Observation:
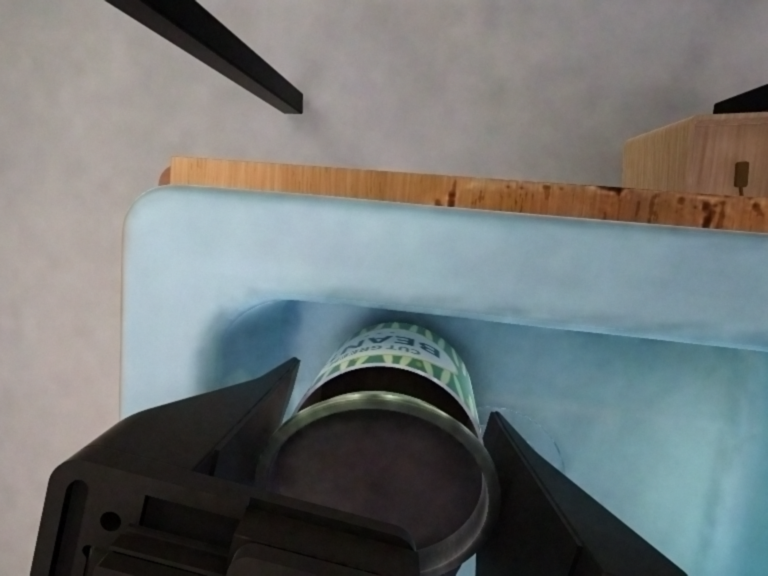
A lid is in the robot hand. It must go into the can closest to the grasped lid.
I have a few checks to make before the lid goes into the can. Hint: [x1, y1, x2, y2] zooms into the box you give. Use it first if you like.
[190, 176, 590, 576]
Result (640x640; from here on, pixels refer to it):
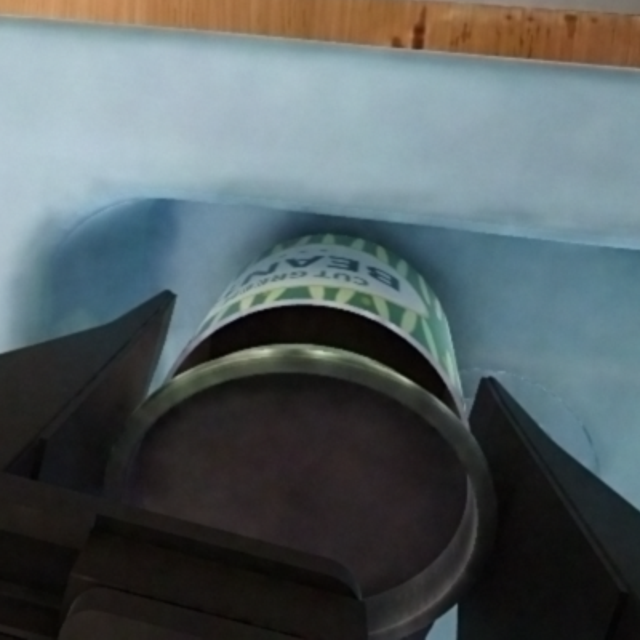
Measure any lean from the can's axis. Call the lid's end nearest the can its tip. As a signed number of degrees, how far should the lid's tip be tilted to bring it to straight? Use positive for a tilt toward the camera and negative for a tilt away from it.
-14°
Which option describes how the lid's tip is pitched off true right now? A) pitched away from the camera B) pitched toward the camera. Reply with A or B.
B
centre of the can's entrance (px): (307, 455)
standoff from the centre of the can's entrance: 10.3 mm
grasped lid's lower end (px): (302, 478)
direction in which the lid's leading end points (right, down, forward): [0.07, -0.40, 0.91]
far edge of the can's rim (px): (278, 595)
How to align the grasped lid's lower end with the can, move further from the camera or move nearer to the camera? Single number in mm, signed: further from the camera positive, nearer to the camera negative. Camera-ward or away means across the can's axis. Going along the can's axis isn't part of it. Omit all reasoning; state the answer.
+1.1
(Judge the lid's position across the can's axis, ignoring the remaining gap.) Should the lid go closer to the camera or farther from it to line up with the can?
Farther
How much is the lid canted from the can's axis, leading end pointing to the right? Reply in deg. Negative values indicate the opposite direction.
-4
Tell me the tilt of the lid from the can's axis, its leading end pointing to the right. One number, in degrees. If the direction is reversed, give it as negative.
-4
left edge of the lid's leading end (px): (141, 449)
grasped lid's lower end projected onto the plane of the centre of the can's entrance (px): (307, 450)
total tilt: 15°
